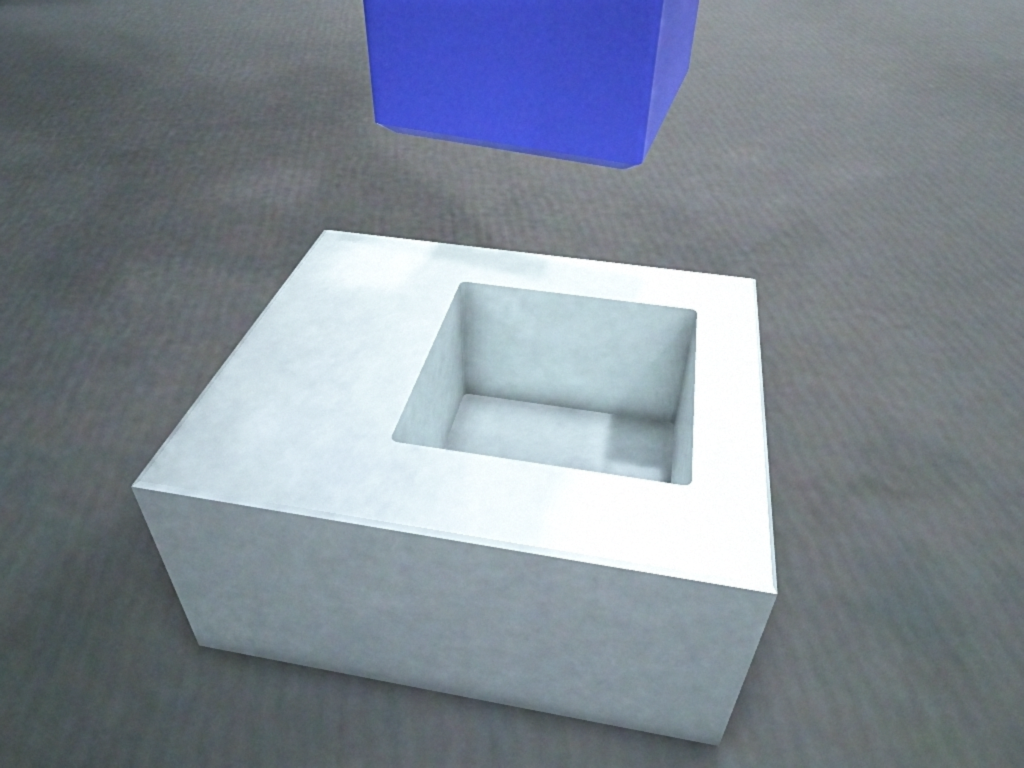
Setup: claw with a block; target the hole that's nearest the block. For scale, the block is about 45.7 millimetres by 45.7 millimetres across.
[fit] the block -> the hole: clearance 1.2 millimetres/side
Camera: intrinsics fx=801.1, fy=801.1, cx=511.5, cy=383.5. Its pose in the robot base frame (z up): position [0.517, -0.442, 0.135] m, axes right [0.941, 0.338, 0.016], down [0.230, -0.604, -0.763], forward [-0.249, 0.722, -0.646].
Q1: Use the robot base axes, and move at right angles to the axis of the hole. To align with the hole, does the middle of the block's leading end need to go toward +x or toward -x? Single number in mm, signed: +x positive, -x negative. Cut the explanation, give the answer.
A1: 14.6
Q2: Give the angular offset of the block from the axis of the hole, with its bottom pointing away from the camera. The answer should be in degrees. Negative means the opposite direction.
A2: 0
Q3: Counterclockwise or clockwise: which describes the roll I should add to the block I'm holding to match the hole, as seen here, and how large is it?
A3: Counterclockwise, 8°.
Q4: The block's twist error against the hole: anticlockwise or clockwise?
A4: The twist error is clockwise.
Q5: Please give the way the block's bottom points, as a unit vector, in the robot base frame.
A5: [0.00, 0.01, -1.00]
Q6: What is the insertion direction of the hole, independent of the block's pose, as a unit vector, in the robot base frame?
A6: [0.00, 0.00, -1.00]
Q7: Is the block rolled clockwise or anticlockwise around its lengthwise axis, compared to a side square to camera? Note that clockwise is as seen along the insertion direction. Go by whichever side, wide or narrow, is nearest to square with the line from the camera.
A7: clockwise
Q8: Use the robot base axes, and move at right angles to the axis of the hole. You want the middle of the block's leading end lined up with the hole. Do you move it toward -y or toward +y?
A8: -y
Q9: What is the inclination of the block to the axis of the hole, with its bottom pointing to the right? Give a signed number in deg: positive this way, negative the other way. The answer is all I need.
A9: 0
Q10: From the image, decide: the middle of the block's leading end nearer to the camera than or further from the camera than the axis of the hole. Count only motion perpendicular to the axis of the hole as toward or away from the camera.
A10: further
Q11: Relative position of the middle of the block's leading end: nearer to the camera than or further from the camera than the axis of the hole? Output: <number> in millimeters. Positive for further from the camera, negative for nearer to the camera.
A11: 33.2
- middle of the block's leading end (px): [542, 104]
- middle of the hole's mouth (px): [559, 368]
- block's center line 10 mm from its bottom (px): [544, 48]
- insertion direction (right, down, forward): [-0.02, 0.76, 0.65]
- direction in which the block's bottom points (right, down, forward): [-0.02, 0.76, 0.65]
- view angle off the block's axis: 69°
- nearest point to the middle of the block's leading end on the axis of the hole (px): [571, 189]
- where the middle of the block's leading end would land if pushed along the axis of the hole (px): [535, 268]
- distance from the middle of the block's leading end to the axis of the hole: 33.7 mm
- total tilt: 0°
